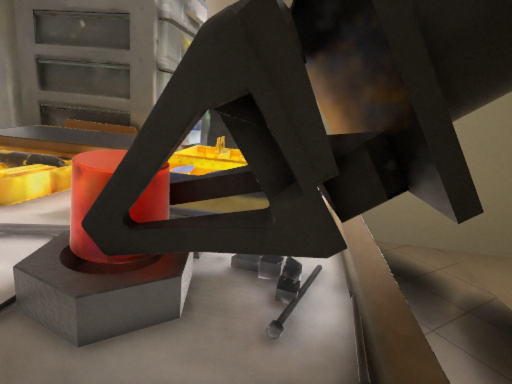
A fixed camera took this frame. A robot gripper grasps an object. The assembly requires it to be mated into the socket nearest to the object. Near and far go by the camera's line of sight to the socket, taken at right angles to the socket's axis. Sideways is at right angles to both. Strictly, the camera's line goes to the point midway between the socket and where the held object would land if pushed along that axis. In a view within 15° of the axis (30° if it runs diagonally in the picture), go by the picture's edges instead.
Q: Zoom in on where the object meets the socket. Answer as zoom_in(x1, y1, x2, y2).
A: zoom_in(10, 160, 200, 350)
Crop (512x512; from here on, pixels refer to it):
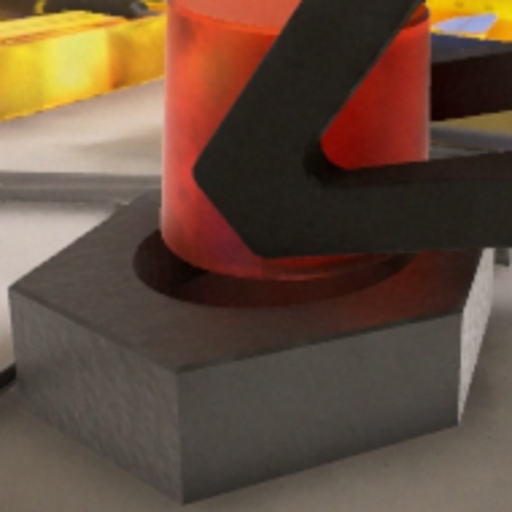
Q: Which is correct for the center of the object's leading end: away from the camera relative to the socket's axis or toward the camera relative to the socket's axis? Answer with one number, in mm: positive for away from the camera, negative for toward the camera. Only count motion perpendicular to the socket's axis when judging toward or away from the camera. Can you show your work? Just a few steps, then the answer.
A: Lower end at (302, 215), socket at (287, 242)
Gap along the axis ≈ 1.9 mm
Pushed straight in, it lands at (302, 226)
Its miss has a component of 14.3 px away from the camera
Scale that way ≈ 2.83 px/mm
Offset = 14.3 / 2.83 = 5.1 mm
Answer: 5.1
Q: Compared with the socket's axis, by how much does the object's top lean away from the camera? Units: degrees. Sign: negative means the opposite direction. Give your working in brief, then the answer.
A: Lower end at (302, 215)
10 mm back along its center line: (303, 153)
If it were straight, that would be at (301, 151)
The difference has a component of 1.7 px toward the camera
At about 2.25 px/mm, that's 1.7 / 2.25 = 0.8 mm
Its top leans asin(0.8 / 10) = 5° that way, so its lower end points away from the camera
Answer: -5
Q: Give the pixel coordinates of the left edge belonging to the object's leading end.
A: (161, 221)
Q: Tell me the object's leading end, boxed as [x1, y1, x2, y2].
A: [160, 165, 428, 280]
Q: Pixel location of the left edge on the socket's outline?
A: (133, 254)
